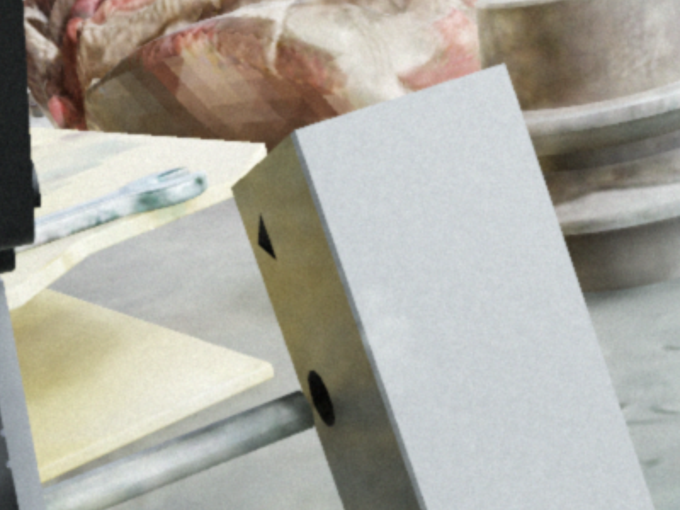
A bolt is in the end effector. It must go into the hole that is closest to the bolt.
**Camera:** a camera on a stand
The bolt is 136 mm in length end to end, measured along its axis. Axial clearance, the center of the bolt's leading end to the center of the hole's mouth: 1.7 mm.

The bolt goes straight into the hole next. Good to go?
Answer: Not yet. Move the bolt 3.0 mm toward the viewer. Then slide it straight in.
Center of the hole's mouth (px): (321, 398)
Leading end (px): (305, 408)
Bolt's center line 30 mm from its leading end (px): (106, 486)
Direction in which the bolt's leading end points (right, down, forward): [0.91, -0.36, 0.21]
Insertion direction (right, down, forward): [0.91, -0.34, 0.23]
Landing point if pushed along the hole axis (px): (316, 404)
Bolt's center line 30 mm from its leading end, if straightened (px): (105, 483)
